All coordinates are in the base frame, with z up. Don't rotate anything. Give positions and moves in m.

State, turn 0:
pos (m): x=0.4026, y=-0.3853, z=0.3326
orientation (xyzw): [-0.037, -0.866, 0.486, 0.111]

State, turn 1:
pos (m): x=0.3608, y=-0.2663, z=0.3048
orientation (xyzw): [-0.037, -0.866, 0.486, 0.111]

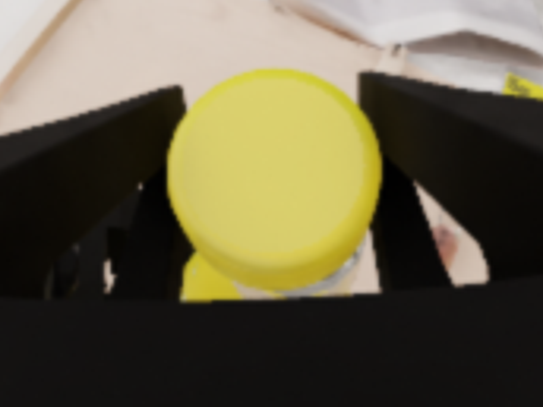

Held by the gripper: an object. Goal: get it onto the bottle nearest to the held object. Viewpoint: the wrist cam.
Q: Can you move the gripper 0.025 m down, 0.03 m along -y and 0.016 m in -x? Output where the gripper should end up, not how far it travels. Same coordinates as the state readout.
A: x=0.3448, y=-0.2963, z=0.2798
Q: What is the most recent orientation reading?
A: [-0.037, -0.866, 0.486, 0.111]
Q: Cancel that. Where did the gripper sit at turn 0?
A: x=0.4026, y=-0.3853, z=0.3326
